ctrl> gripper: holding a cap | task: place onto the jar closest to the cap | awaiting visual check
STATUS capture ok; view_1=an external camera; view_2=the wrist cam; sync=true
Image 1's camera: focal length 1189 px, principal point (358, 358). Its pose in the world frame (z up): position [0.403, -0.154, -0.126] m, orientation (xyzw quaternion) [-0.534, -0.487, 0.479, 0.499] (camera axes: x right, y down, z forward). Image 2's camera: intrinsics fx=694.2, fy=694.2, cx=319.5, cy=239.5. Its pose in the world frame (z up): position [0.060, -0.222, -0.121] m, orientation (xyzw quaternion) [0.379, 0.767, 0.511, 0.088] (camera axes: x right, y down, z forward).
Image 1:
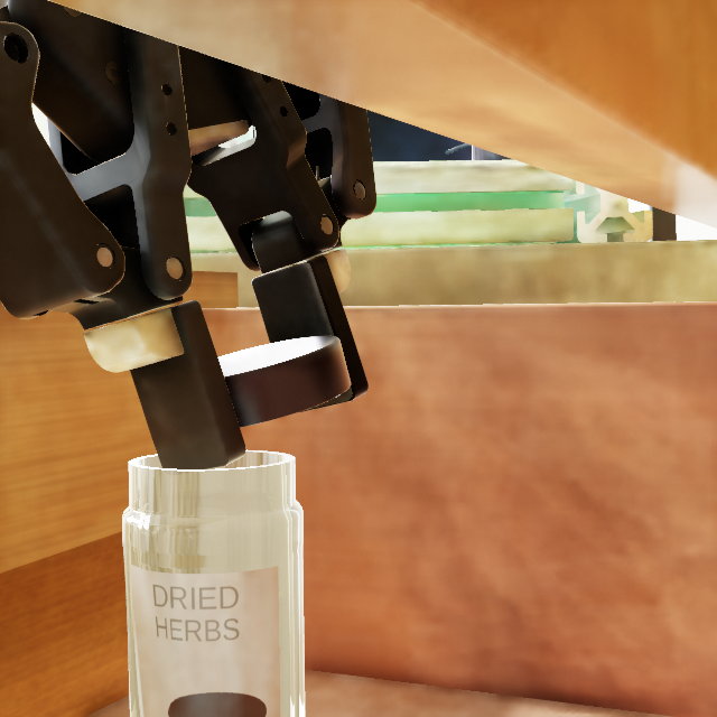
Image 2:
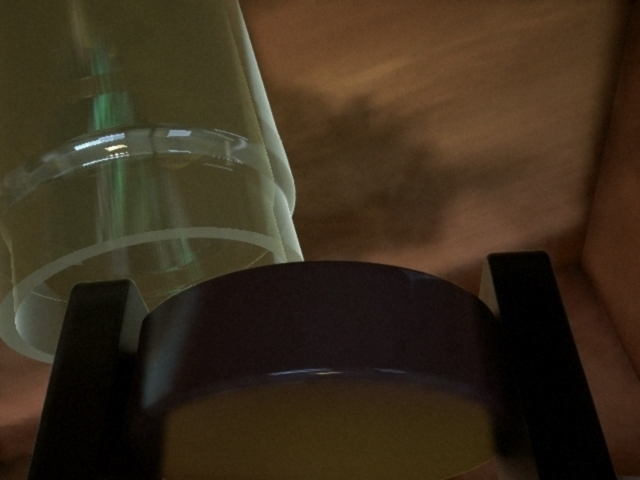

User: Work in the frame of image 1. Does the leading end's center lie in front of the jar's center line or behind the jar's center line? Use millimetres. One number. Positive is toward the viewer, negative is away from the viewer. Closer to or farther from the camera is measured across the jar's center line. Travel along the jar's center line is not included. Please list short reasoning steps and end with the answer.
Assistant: Image 1: leading end at (263, 405), jar at (212, 458)
Image 2: leading end at (317, 354), jar at (161, 309)
Let g be the gap along the axis, d the offset away from image 1's camera, and s the offset to the right in image 1
s ≈ 12.5 mm
In image 1 it looks 12.3 mm out along the axis: 0.99 g + 0.12 d = 12.3
In image 2 it looks 17.6 mm across the axis (right is positive): 0.6 d + 0.8 s = 17.6
Solving: g = 10.9 mm, d = 12.7 mm
So: -12.7

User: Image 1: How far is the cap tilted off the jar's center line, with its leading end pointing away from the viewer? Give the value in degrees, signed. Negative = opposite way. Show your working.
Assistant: If it were straight, the cap would be seen about 85° from end-on
It's seen about 80° from end-on
Its tail end leans 85 - 80 = 5° toward the viewer, so its leading end points away from the viewer
So: +5

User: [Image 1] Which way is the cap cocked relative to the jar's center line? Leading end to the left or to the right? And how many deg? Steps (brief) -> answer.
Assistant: Leading end at (263, 405)
10 mm back along its center line: (253, 366)
If it were straight, that would be at (262, 365)
The difference has a component of 9.0 px to the left
At about 4.12 px/mm, that's 9.0 / 4.12 = 2.2 mm
Its tail end leans asin(2.2 / 10) = 13° that way, so its leading end points to the right
So: 13° right

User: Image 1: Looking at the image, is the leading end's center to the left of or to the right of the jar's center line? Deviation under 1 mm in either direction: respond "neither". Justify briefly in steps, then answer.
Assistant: Leading end at (263, 405), jar at (212, 458)
Gap along the axis ≈ 10.9 mm
Pushed straight on, it lands at (264, 450)
Its miss has a component of 52.7 px to the right
Scale that way ≈ 4.21 px/mm
Offset = 52.7 / 4.21 = 12.5 mm
So: Right
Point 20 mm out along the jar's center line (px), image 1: (209, 373)
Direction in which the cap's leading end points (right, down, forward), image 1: [0.23, 0.96, 0.15]
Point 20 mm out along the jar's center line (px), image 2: (186, 466)
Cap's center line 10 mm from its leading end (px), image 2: (320, 434)
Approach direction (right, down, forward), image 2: [-0.25, -0.85, 0.46]
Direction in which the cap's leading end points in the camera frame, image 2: [-0.04, -0.83, 0.56]
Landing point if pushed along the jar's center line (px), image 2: (296, 276)

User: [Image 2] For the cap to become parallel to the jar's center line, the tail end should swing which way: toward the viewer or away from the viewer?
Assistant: Away

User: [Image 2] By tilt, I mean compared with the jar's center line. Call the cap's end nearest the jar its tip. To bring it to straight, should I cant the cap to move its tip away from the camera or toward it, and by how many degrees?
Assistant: Tip toward the camera, 5°

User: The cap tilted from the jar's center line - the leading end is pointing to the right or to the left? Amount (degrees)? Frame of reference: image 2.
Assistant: 13° right

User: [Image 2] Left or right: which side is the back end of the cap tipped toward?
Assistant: Left
